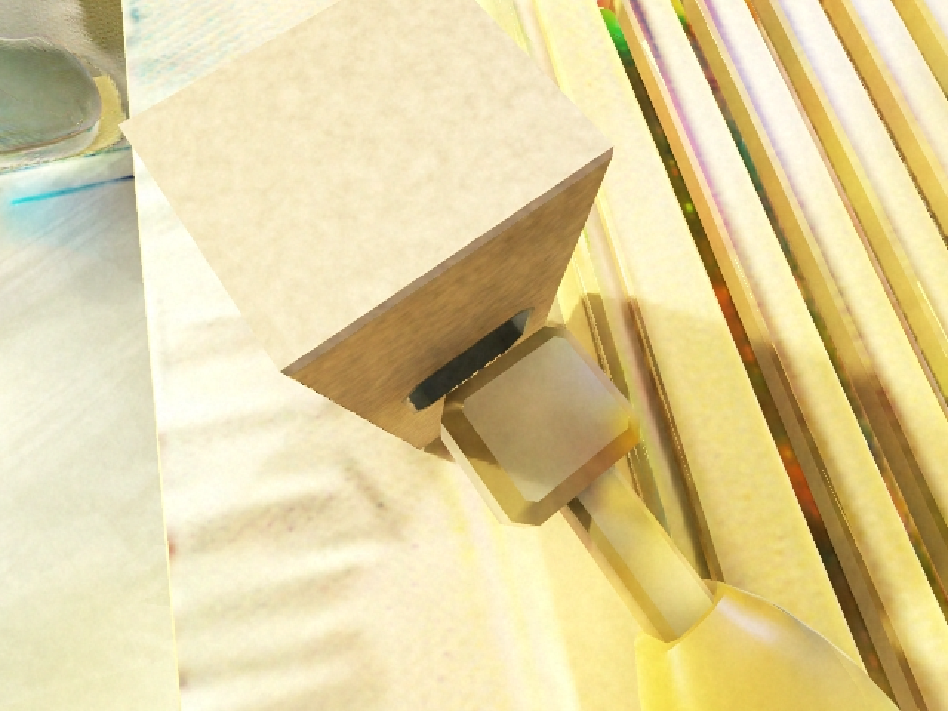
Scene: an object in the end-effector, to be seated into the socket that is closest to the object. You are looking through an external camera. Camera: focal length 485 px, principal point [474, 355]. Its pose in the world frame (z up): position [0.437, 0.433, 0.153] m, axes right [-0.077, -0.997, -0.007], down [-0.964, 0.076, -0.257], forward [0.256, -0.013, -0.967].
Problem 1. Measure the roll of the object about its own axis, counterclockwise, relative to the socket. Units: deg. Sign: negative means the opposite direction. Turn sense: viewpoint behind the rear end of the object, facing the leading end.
-7

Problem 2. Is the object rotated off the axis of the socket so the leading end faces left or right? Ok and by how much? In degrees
left, 1°

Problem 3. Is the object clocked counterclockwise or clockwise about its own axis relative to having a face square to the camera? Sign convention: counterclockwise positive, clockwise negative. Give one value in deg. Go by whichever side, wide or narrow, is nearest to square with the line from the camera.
-16

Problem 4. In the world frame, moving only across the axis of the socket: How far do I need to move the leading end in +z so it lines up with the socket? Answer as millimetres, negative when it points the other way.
-8.8

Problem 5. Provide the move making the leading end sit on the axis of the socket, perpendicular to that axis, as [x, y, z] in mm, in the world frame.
[-0.4, 0.7, -8.8]

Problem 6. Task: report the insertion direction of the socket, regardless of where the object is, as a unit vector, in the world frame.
[0.85, 0.53, 0.00]

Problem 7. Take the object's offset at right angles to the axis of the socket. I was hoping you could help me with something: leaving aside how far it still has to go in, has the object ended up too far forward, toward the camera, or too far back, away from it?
forward

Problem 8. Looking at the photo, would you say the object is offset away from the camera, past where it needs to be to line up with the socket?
No
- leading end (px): [492, 373]
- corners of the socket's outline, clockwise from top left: [403, 395], [531, 304], [521, 339], [419, 413]
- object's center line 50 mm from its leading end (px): [700, 636]
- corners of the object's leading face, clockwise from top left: [437, 397], [553, 317], [534, 354], [438, 423]
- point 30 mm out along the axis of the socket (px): [569, 494]
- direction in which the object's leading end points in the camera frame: [-0.60, -0.76, 0.25]
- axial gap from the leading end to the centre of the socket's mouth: 5.5 mm
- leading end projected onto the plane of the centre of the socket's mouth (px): [473, 348]
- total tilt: 2°
